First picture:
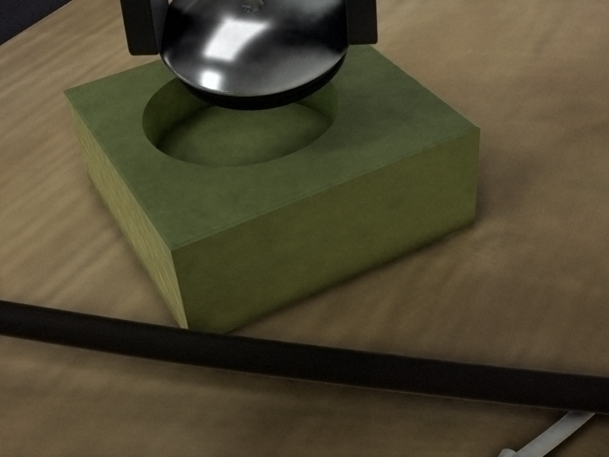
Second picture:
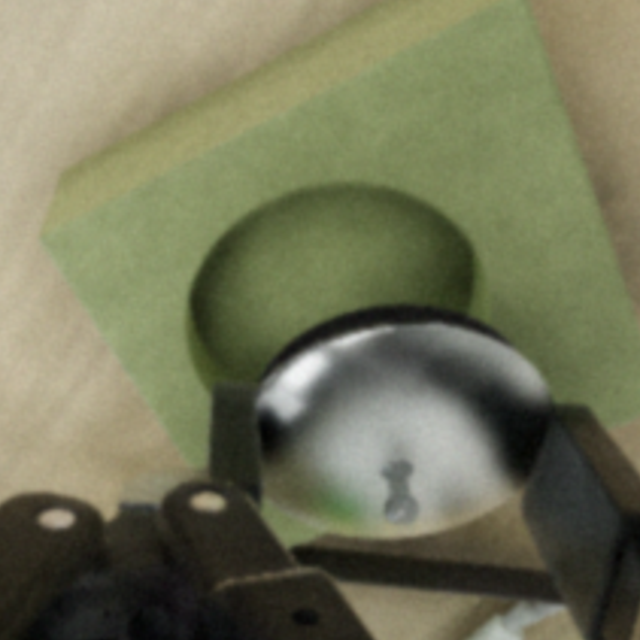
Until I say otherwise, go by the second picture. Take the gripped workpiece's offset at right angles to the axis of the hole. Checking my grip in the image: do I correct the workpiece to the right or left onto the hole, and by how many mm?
Left, 6 mm
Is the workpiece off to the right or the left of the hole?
It's off to the right.
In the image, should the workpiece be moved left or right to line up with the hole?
Left
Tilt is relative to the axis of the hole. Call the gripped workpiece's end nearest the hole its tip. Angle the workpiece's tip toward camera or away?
away
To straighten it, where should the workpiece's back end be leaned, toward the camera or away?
It should be leaned toward the camera.
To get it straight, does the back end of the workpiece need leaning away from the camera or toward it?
Toward the camera
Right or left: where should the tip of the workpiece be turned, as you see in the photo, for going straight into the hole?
left
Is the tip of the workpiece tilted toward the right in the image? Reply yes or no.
yes
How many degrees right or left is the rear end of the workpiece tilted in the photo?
3° left.
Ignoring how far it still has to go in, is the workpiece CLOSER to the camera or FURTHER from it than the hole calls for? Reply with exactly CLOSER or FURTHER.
FURTHER
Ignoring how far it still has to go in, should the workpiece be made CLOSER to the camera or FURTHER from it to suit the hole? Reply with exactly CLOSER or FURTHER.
CLOSER
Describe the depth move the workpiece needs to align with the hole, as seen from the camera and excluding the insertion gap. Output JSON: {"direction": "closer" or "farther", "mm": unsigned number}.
{"direction": "closer", "mm": 6}
